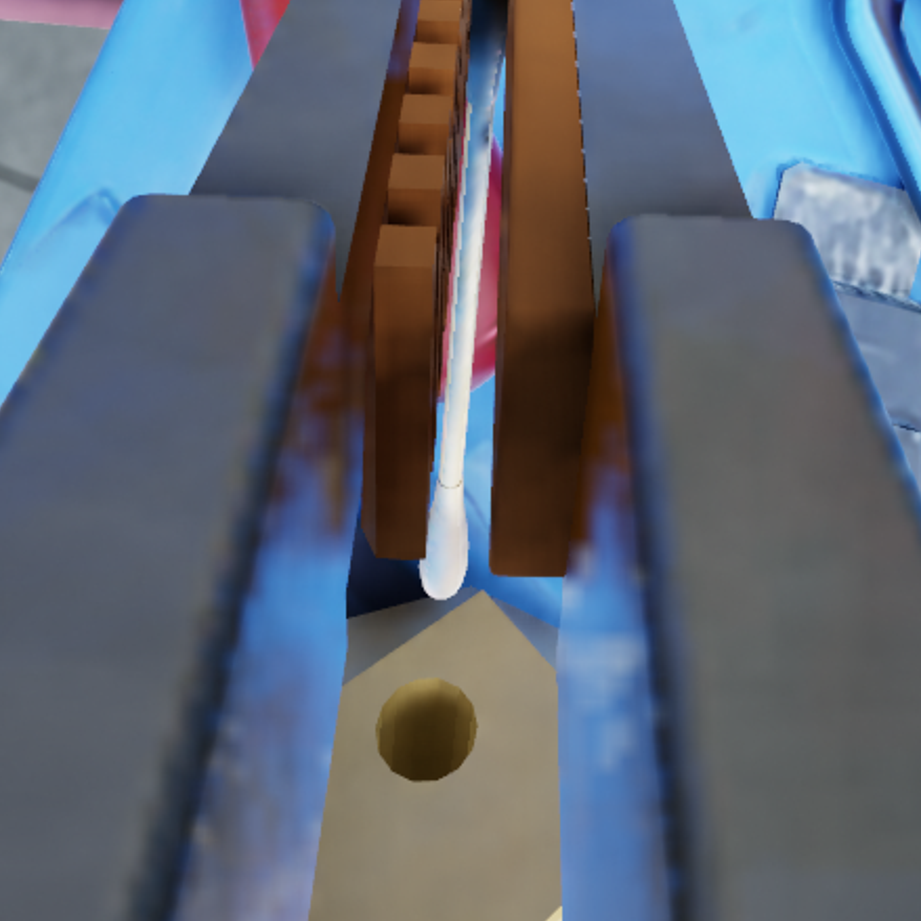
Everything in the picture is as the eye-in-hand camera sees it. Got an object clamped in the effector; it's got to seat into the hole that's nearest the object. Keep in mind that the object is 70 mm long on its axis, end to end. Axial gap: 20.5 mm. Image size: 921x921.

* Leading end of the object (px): (441, 587)
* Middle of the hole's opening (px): (426, 727)
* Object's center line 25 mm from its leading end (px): (456, 395)
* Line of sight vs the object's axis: 34.1 deg
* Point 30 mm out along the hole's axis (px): (447, 493)
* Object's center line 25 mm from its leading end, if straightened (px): (460, 368)
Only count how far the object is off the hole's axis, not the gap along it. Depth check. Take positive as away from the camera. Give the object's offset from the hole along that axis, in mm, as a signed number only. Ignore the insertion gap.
-2
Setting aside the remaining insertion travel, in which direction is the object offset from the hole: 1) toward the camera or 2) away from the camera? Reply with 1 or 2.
1
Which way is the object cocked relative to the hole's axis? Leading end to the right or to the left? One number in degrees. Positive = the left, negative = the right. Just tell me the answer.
-0.4
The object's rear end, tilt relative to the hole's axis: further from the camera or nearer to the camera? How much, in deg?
7.2 deg nearer
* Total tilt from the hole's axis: 7.2 deg
